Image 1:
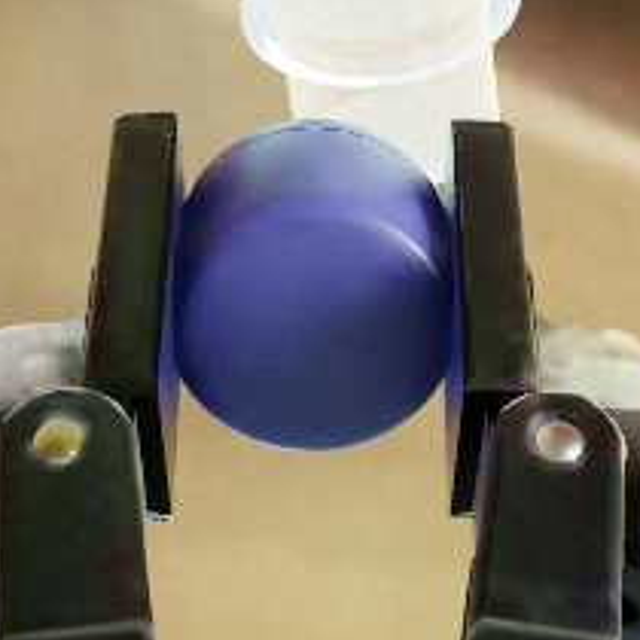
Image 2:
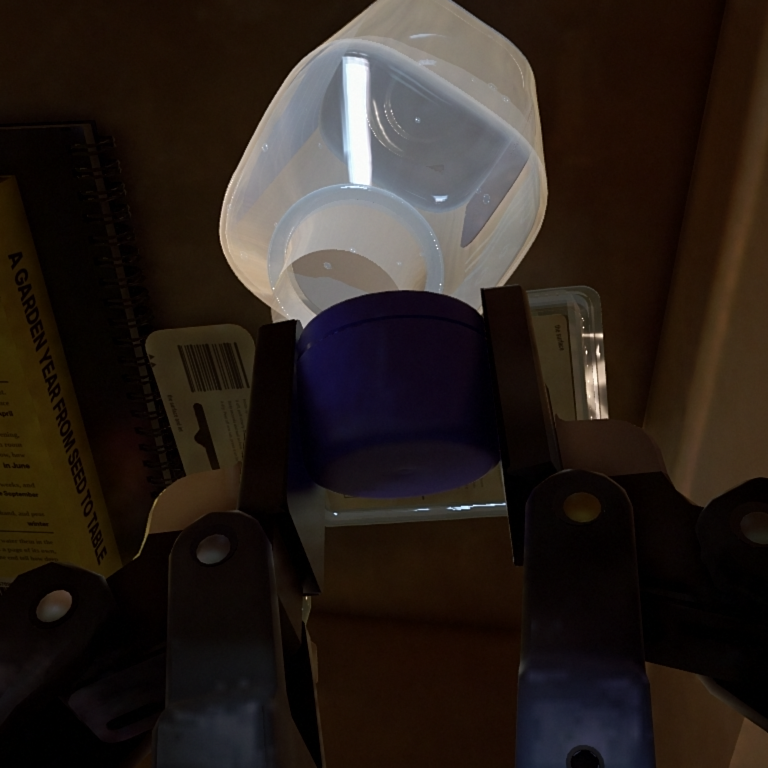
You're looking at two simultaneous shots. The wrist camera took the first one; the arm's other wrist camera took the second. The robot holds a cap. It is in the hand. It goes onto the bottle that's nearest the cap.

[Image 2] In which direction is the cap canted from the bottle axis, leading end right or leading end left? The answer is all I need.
left
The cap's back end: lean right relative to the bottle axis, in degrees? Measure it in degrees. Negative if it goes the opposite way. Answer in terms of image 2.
21
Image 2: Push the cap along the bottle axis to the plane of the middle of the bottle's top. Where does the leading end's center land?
x=400, y=306
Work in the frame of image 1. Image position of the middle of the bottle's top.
x=400, y=142
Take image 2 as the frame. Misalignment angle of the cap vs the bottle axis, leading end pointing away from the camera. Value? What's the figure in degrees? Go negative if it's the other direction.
-32
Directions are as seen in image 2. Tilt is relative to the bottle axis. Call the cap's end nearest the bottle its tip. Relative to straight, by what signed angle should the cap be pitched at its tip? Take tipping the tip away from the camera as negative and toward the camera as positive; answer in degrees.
-32°
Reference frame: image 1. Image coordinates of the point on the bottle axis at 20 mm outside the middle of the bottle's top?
x=422, y=301
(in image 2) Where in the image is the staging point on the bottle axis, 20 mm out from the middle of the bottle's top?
x=313, y=371
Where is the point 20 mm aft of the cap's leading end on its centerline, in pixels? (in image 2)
x=403, y=459
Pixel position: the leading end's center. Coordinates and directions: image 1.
x=314, y=239
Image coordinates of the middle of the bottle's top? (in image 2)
x=337, y=314
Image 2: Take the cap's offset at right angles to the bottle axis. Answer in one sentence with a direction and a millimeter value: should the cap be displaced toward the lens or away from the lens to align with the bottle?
It should be displaced 5 mm away from the lens.
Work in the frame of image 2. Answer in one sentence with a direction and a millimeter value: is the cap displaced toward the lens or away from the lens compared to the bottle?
It is displaced 5 mm toward the lens.
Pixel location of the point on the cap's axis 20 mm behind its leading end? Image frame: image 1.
x=313, y=326
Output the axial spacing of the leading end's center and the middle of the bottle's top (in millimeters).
11 mm
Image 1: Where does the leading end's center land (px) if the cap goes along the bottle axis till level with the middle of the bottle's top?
x=304, y=150
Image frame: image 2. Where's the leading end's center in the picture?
x=392, y=337
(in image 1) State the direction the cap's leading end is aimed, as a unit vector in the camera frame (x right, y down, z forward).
[-0.06, -0.40, 0.92]
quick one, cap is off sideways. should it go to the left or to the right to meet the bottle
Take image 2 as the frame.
to the left
